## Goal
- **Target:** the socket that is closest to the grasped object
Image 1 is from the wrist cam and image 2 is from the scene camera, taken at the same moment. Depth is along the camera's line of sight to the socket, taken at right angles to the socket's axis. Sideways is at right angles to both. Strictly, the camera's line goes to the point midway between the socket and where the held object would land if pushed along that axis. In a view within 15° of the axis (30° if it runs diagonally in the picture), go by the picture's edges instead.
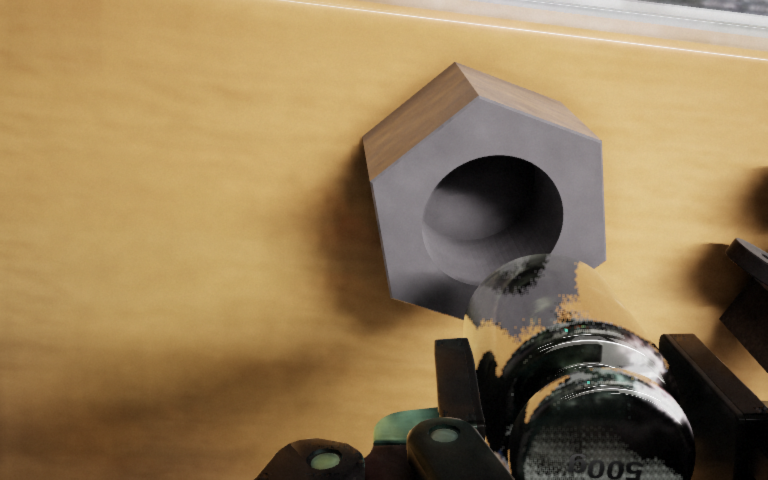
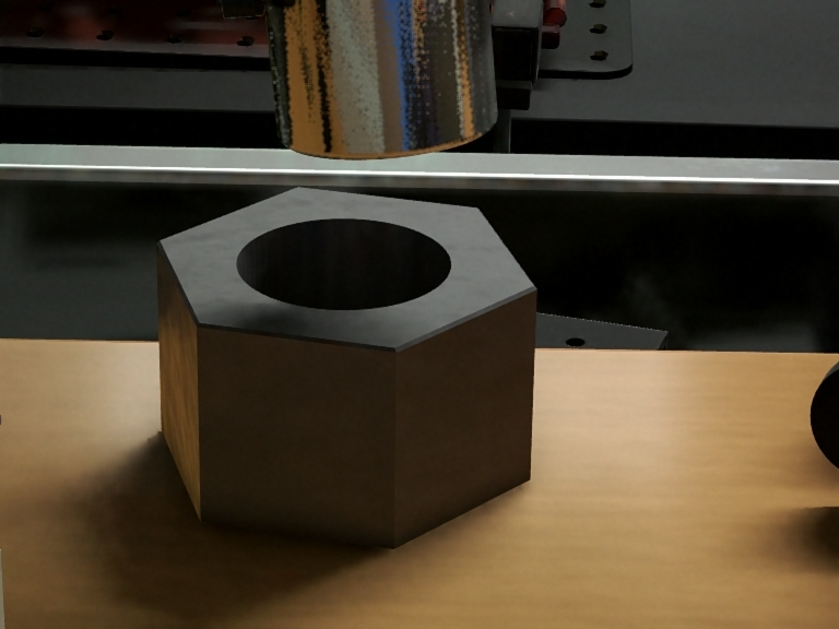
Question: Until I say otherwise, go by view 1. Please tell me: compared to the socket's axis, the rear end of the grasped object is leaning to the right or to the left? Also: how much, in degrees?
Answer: 0.5° left

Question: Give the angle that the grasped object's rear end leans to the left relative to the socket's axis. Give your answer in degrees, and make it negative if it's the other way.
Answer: 0.5

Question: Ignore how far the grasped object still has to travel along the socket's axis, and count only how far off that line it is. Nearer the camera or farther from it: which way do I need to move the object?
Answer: Nearer the camera.

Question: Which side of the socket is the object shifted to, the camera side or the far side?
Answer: The far side, 15.0 mm.

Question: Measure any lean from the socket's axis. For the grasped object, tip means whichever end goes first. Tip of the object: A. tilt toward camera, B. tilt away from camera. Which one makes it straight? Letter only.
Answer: A

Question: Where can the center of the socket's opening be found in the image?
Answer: [492, 223]

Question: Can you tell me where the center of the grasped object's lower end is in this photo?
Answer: [540, 326]

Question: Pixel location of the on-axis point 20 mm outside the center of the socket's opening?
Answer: [509, 256]

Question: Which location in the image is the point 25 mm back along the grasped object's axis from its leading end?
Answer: [562, 373]

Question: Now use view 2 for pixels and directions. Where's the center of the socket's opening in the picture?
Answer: [343, 262]

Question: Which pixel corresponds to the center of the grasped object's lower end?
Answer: [388, 131]

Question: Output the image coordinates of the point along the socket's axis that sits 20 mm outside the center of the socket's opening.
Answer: [344, 160]

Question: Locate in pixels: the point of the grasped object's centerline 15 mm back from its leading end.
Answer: [380, 45]

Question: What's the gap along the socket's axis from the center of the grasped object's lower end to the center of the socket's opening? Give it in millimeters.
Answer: 31.1 mm

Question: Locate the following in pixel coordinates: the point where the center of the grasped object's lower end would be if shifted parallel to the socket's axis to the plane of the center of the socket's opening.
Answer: [386, 294]

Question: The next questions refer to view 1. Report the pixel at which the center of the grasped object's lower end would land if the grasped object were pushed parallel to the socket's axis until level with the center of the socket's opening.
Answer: [511, 267]
